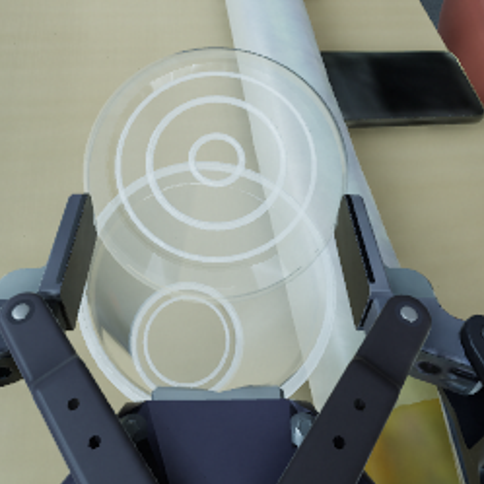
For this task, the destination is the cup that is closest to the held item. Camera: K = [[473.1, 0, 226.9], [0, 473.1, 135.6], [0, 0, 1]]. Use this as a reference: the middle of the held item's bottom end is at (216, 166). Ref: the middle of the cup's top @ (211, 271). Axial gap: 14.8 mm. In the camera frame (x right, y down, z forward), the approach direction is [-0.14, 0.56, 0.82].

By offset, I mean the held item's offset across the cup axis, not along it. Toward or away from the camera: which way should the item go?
Toward the camera
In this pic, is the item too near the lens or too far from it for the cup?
Too far
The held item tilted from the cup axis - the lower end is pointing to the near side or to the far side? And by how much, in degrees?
far side, 14°
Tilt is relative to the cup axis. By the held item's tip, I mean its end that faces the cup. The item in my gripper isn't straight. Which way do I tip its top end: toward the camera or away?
Away from the camera.
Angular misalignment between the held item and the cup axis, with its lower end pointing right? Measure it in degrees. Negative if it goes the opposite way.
3
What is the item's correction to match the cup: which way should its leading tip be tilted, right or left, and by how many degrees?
Left, 3 degrees
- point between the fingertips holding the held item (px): (216, 185)
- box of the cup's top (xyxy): [74, 159, 337, 422]
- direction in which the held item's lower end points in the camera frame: [-0.03, 0.37, 0.93]
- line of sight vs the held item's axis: 18°
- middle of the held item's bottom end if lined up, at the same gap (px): (216, 256)
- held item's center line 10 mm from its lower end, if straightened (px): (220, 152)
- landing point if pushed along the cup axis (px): (212, 185)
